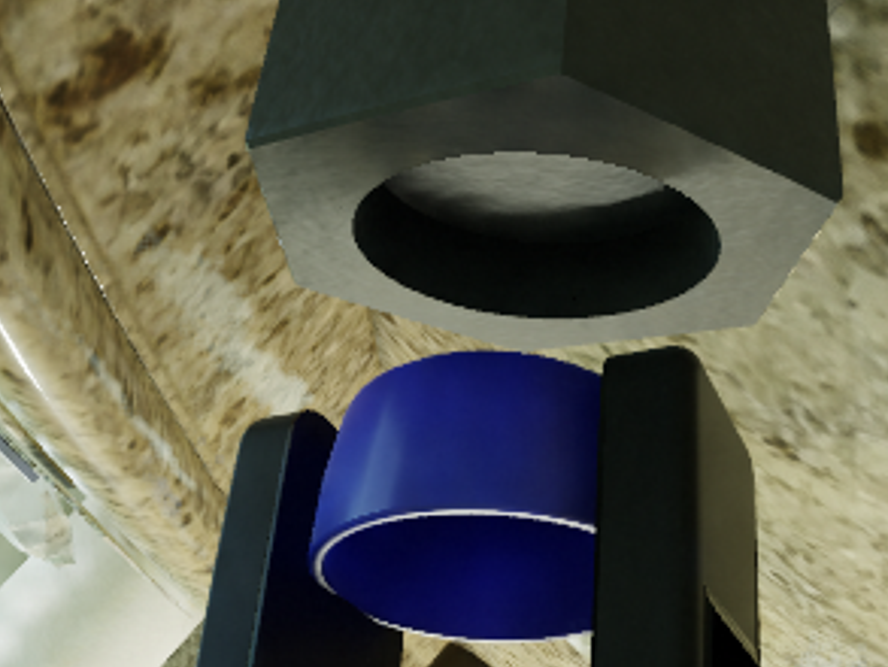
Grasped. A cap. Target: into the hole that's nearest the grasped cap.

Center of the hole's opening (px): (535, 248)
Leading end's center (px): (499, 429)
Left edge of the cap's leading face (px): (343, 416)
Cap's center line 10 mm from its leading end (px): (492, 531)
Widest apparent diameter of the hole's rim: 368 px
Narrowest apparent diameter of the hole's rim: 165 px
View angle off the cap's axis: 61°
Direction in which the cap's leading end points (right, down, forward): [0.02, -0.79, 0.62]
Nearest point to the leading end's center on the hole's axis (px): (521, 430)
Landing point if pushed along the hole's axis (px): (514, 248)
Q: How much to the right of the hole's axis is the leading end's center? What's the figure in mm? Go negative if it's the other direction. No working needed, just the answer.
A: -2.0
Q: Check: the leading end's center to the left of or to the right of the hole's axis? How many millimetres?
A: Left, 2.0 mm
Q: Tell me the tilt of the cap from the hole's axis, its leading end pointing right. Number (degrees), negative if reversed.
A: 0
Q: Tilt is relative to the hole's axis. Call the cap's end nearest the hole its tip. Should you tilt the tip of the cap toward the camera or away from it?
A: toward
